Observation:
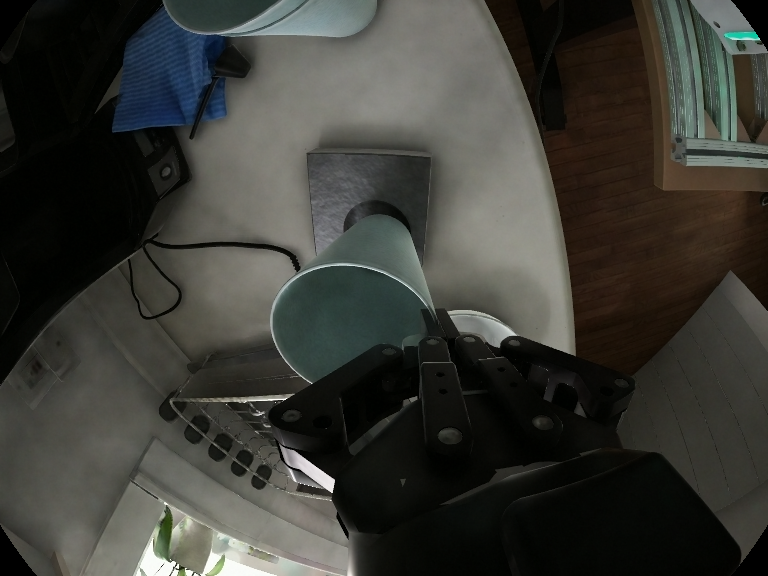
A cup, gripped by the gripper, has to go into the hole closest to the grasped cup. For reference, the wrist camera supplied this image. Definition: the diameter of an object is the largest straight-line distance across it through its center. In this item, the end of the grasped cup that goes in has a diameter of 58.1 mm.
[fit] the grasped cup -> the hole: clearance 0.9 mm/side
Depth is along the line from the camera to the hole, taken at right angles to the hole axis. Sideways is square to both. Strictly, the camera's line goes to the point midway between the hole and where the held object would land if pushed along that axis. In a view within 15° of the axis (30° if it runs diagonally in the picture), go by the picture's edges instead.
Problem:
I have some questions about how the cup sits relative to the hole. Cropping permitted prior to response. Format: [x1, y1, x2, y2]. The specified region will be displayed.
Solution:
[270, 160, 530, 420]
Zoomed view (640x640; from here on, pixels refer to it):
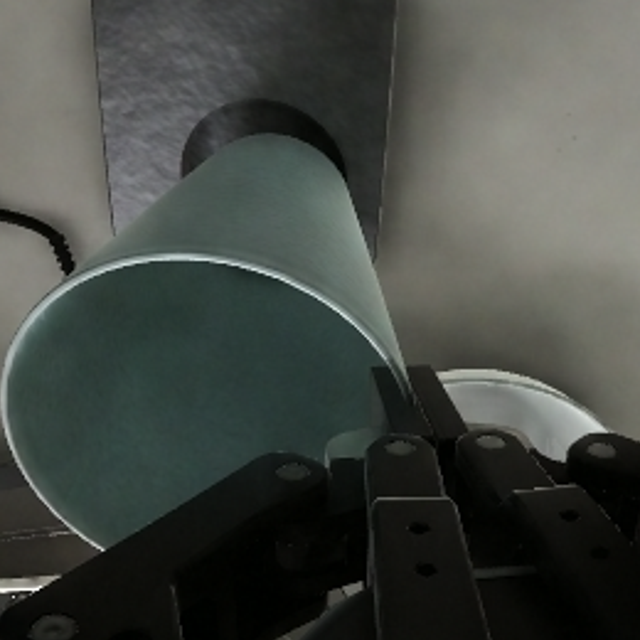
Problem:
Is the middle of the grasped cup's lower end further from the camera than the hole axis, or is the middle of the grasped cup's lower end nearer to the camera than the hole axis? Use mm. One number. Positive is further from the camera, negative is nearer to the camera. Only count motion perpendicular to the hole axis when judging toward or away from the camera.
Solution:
6.6
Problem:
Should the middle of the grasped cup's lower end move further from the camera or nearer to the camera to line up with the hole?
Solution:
Nearer
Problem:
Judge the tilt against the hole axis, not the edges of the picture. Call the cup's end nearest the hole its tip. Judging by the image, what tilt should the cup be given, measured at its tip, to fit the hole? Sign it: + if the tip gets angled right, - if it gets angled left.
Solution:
3°
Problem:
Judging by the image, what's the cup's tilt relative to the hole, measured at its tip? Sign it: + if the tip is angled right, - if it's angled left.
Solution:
-3°
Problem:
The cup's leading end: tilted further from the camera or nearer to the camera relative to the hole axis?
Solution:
Further
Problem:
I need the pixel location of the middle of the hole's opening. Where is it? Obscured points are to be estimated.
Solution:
(262, 179)
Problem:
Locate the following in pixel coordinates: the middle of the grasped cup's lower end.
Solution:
(271, 208)
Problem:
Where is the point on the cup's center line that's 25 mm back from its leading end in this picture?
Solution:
(262, 237)
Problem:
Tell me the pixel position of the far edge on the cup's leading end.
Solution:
(241, 271)
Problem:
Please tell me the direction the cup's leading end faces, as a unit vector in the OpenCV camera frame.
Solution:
[0.10, -0.50, 0.86]
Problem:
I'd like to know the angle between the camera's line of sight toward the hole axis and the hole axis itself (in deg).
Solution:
28
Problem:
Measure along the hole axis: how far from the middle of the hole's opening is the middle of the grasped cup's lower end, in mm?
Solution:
4.6 mm
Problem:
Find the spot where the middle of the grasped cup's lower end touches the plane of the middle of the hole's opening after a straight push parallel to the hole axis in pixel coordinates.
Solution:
(273, 202)
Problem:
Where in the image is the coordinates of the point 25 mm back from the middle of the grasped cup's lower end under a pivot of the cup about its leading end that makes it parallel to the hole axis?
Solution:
(255, 243)
